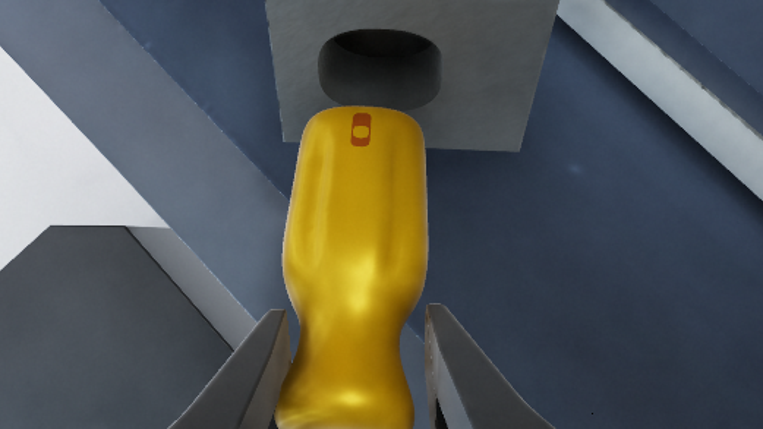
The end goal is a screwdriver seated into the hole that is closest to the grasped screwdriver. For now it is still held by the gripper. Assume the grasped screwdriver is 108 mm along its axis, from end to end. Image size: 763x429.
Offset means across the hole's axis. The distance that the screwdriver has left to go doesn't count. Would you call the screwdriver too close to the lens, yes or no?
No
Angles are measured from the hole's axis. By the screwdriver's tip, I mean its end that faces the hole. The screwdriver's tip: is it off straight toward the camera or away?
Toward, by 3°.
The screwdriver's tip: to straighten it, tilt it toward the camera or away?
Away, by 3°.
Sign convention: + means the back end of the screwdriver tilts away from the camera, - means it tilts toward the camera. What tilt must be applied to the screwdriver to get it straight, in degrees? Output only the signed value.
-3
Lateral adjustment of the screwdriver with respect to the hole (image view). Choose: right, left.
Right
